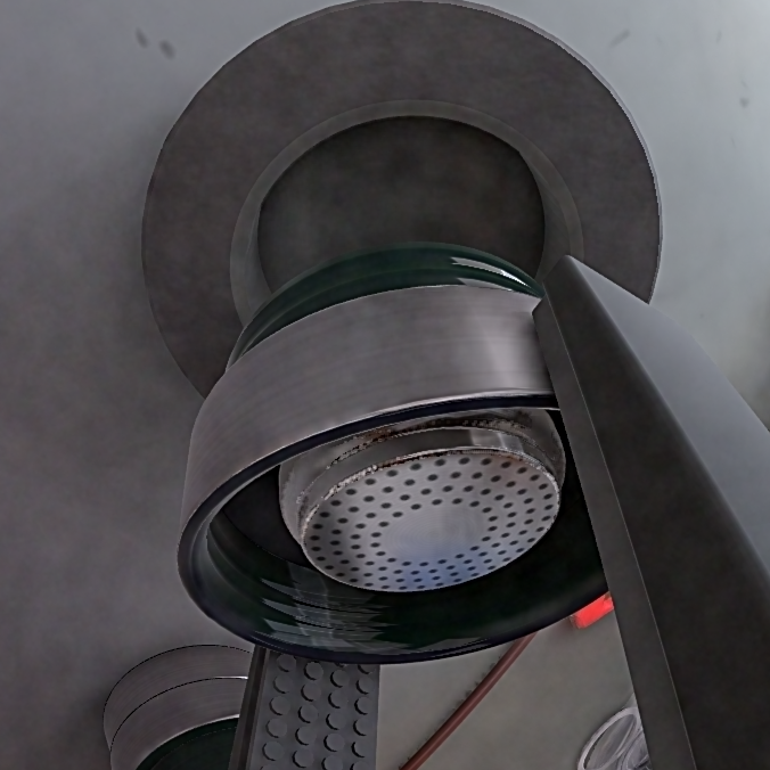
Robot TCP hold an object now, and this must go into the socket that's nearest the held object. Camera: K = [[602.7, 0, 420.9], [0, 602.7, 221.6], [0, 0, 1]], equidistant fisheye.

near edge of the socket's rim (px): (387, 117)
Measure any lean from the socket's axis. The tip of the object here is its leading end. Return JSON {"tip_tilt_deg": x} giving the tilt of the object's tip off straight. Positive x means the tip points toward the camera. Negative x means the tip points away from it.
{"tip_tilt_deg": 8}
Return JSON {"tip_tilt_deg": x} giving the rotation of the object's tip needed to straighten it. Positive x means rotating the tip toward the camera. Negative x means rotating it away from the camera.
{"tip_tilt_deg": -8}
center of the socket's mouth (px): (410, 281)
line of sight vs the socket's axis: 27 degrees
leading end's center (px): (402, 388)
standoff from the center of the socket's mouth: 14.8 mm
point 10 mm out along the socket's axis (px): (416, 307)
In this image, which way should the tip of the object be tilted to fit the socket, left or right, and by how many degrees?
Right, 3 degrees
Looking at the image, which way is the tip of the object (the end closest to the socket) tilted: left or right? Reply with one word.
left
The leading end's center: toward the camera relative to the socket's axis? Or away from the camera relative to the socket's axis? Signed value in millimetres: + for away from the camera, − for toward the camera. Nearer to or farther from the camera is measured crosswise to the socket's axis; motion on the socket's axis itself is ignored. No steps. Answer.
+12.9
